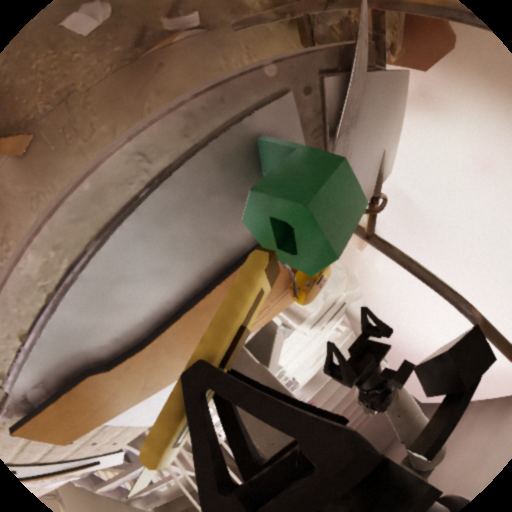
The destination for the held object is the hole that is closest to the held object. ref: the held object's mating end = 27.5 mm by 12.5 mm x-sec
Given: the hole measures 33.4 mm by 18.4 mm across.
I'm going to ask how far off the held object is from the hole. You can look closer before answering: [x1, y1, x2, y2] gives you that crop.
[140, 130, 360, 350]
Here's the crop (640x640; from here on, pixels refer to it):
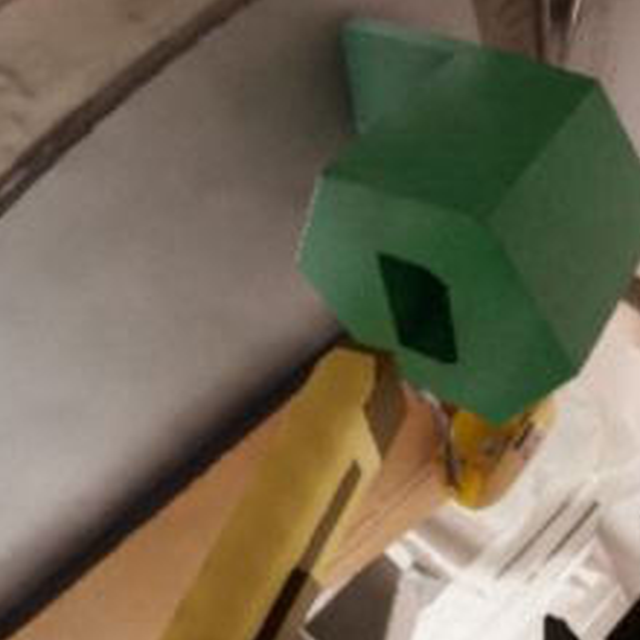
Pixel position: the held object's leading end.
(376,375)
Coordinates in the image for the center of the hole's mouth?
(419,313)
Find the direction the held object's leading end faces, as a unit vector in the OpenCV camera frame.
[0.44, -0.77, 0.46]
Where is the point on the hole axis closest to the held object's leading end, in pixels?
(370,373)
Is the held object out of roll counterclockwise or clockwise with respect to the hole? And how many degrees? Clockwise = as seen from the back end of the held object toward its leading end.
clockwise, 1.0°
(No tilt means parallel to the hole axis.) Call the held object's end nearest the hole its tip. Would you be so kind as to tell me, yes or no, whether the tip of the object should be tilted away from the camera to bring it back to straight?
No
